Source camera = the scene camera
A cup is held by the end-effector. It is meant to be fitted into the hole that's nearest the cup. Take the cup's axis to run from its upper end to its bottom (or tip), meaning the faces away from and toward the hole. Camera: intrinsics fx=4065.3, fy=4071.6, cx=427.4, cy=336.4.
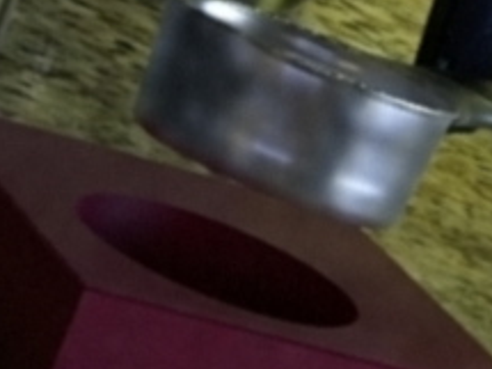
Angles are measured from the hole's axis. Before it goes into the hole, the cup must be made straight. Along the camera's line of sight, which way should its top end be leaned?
Toward the camera

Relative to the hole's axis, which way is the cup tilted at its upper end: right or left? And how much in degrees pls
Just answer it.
right, 0.9°

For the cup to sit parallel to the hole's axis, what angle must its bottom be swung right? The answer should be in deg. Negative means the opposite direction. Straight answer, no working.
0.9

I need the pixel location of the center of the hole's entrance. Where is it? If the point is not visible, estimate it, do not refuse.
(217, 259)

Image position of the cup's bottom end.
(261, 174)

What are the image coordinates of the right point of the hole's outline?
(358, 316)

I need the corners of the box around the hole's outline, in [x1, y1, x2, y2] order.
[75, 193, 358, 327]

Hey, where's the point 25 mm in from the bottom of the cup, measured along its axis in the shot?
(313, 52)

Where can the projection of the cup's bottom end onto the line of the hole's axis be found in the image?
(251, 175)

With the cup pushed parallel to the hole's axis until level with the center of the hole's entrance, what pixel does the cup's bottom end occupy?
(227, 258)
